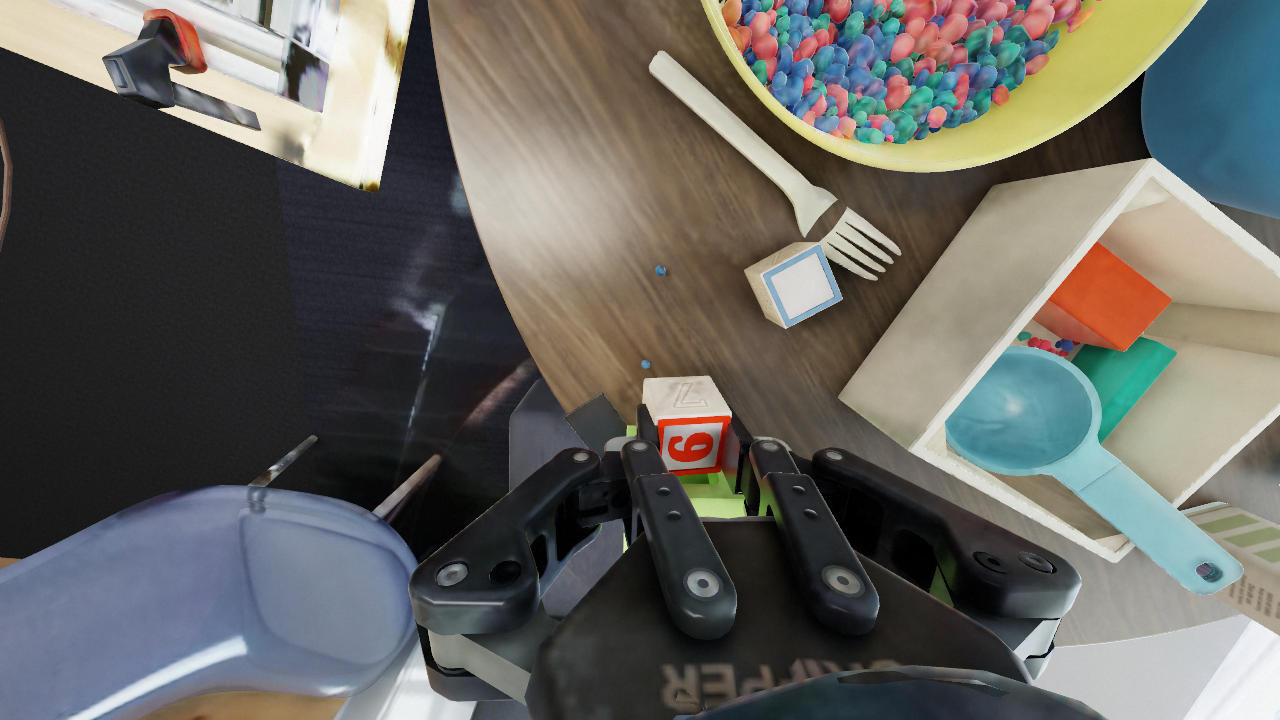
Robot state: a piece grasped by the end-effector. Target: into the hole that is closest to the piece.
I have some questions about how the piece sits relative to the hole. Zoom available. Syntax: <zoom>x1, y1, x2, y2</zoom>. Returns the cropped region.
<zoom>620, 350, 770, 500</zoom>
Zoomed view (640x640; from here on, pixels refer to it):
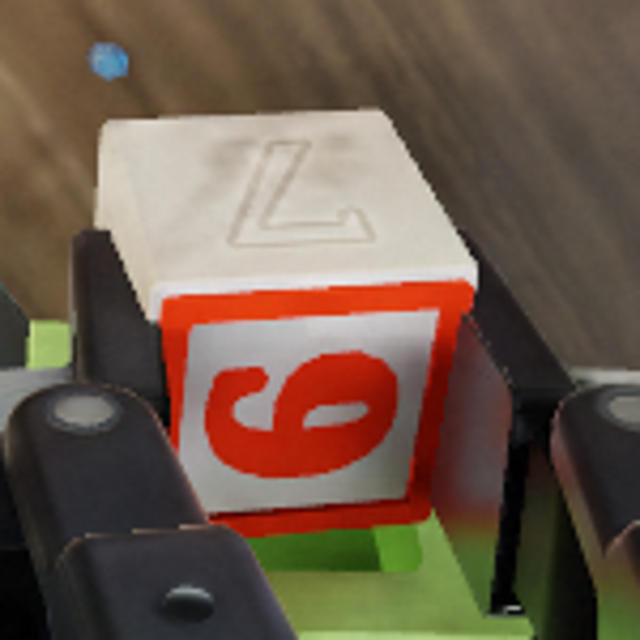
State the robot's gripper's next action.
Roll the piece 8 deg clockwise, as seen from its back end. Shift the piece 0.7 mm towards the camera. Then slide it straight in.
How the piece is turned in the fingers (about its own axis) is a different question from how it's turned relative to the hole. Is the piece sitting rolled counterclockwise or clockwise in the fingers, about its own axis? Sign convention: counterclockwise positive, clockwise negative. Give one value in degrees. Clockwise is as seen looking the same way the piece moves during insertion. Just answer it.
6
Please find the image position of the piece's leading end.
[250, 435]
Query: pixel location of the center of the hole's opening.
[248, 457]
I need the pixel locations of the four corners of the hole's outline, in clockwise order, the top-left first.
[95, 358], [374, 363], [428, 572], [99, 567]
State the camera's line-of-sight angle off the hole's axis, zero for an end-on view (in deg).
48 deg
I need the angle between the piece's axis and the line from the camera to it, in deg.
49 deg
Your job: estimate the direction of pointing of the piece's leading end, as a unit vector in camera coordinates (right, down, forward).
[-0.04, 0.89, 0.46]
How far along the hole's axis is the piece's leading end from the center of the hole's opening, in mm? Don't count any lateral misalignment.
2.3 mm
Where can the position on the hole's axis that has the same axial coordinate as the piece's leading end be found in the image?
[250, 440]
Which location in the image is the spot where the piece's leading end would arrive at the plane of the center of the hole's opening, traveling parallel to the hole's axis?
[248, 452]
